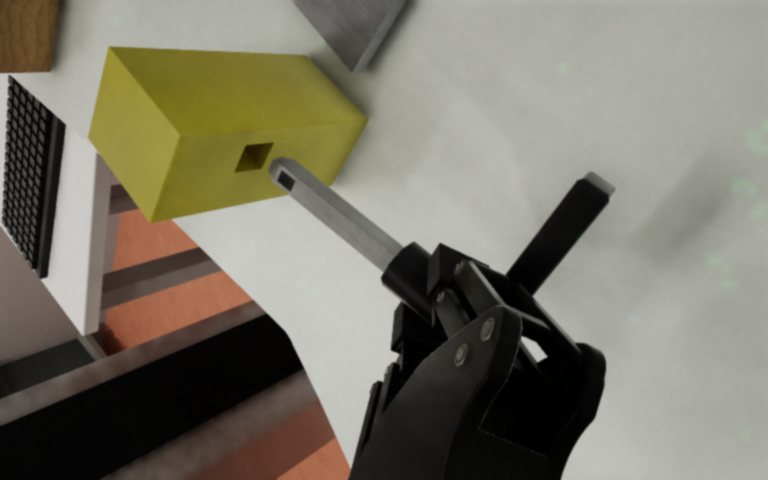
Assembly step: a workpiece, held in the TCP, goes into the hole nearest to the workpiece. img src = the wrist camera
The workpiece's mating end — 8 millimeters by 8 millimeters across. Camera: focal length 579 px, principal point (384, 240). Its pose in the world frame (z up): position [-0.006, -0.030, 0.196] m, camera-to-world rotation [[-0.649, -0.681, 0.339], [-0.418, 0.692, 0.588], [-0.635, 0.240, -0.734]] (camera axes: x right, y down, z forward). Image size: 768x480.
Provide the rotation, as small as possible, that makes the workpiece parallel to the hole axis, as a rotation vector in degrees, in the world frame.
[0, 9, -4]
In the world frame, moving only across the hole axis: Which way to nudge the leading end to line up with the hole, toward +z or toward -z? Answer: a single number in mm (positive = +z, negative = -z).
-3
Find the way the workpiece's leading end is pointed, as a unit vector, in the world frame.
[0.99, 0.04, 0.16]
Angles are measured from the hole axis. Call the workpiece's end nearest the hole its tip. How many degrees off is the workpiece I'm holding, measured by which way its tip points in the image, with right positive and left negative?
-9°
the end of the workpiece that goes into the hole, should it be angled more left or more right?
right
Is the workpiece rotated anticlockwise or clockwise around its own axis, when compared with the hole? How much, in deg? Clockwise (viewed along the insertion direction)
2° clockwise
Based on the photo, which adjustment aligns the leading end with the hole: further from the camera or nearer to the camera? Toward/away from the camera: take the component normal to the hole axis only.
further
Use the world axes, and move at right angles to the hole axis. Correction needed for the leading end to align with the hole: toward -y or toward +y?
+y
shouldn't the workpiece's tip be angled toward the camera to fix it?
no
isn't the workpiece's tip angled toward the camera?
yes
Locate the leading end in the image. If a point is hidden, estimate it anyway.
(274, 163)
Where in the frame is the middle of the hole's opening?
(254, 157)
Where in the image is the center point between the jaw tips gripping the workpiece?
(440, 287)
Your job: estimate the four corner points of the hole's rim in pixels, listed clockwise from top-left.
(245, 145), (274, 142), (261, 168), (233, 173)
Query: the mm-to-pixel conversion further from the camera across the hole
1.5
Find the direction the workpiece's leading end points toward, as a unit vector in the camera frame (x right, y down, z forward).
[-0.76, -0.61, 0.24]
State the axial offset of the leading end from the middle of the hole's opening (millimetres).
13
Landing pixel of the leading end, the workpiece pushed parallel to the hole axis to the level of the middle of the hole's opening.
(254, 139)
